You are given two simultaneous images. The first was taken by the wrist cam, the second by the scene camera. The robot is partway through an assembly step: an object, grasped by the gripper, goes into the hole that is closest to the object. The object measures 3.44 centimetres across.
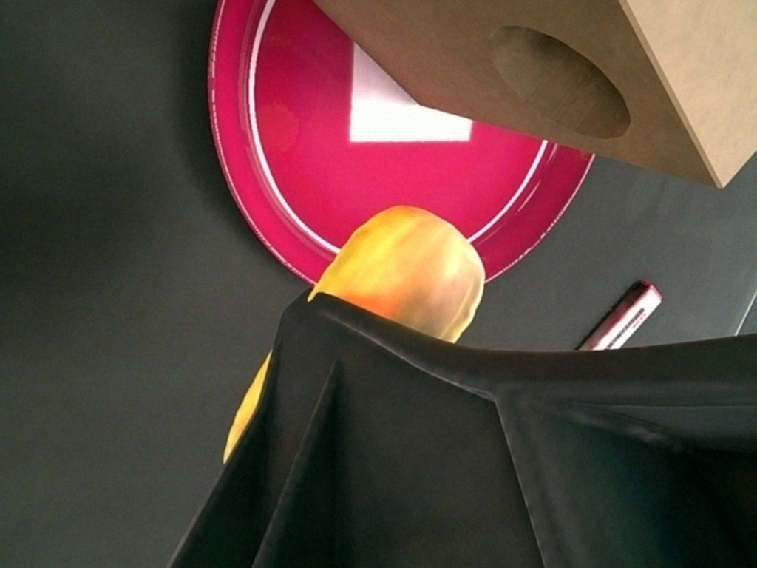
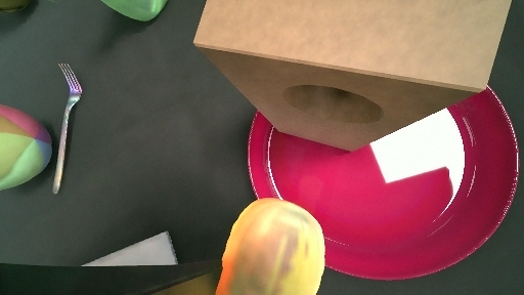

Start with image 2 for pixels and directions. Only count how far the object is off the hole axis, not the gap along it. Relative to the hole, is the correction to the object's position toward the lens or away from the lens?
Away from the lens
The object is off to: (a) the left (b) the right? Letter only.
a
